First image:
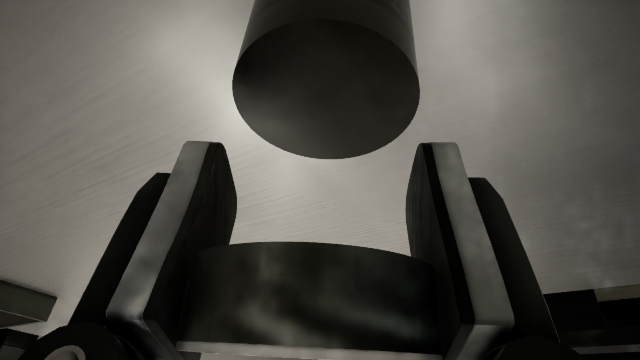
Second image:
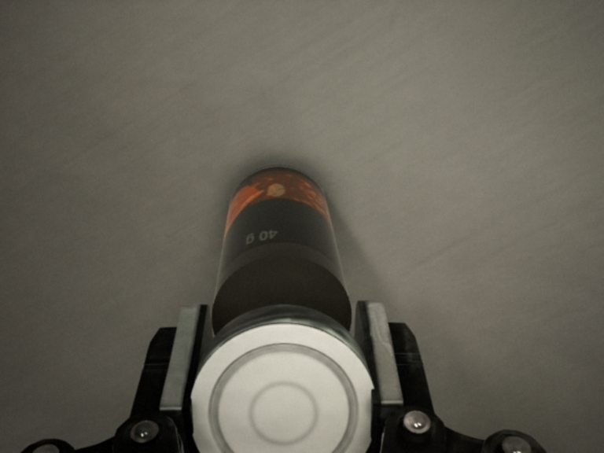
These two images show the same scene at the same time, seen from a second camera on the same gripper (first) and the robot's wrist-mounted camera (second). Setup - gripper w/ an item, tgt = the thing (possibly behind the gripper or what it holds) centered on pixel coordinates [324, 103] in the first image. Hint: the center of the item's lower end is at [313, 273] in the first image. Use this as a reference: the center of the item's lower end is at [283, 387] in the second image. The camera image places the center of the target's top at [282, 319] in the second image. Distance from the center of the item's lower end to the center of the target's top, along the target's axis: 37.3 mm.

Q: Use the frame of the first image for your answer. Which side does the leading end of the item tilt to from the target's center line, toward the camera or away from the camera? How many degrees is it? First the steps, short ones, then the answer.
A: Leading end at [313, 273]
10 mm back along its center line: [310, 336]
If it were straight, that would be at [309, 334]
The difference has a component of 2.6 px away from the camera
At about 1.47 px/mm, that's 2.6 / 1.47 = 1.8 mm
Its tail end leans asin(1.8 / 10) = 10° that way, so its leading end points toward the camera
Final answer: Toward, 10°
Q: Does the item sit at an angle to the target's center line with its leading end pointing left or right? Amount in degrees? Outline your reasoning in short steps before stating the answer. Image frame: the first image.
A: Leading end at [313, 273]
10 mm back along its center line: [310, 336]
If it were straight, that would be at [309, 334]
The difference has a component of 1.4 px right
At about 6.33 px/mm, that's 1.4 / 6.33 = 0.2 mm
Its tail end leans asin(0.2 / 10) = 1° that way, so its leading end points left
Final answer: Left, 1°
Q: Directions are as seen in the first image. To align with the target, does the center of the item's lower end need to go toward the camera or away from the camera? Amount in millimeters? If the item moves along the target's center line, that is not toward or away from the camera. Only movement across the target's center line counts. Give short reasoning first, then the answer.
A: The first image: leading end at [313, 273], target at [324, 103]
The second image: leading end at [283, 387], target at [282, 319]
Let g be the gap along the axis, d the offset away from the first image's camera, and s the offset to the right in the first image
s ≈ 0.4 mm
In the first image it looks 28.5 mm out along the axis: 0.7 g + 0.72 d = 28.5
In the second image it looks 15.7 mm out along the axis: 0.5 g - 0.86 d - 0.06 s = 15.7
Solving: g = 37.2 mm, d = 3.4 mm
Final answer: Toward, 3.4 mm
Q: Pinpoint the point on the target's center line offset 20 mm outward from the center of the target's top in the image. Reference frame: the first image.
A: [318, 178]
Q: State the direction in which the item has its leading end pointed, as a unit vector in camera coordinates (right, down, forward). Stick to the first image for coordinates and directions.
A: [0.05, -0.91, 0.41]
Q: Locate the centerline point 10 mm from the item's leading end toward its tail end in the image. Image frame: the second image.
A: [283, 407]
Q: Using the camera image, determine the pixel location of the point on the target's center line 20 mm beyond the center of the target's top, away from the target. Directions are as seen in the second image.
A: [283, 358]
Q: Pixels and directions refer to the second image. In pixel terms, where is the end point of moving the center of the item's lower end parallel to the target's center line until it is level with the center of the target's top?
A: [281, 308]
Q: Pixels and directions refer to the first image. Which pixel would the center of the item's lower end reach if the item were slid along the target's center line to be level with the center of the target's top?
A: [325, 114]
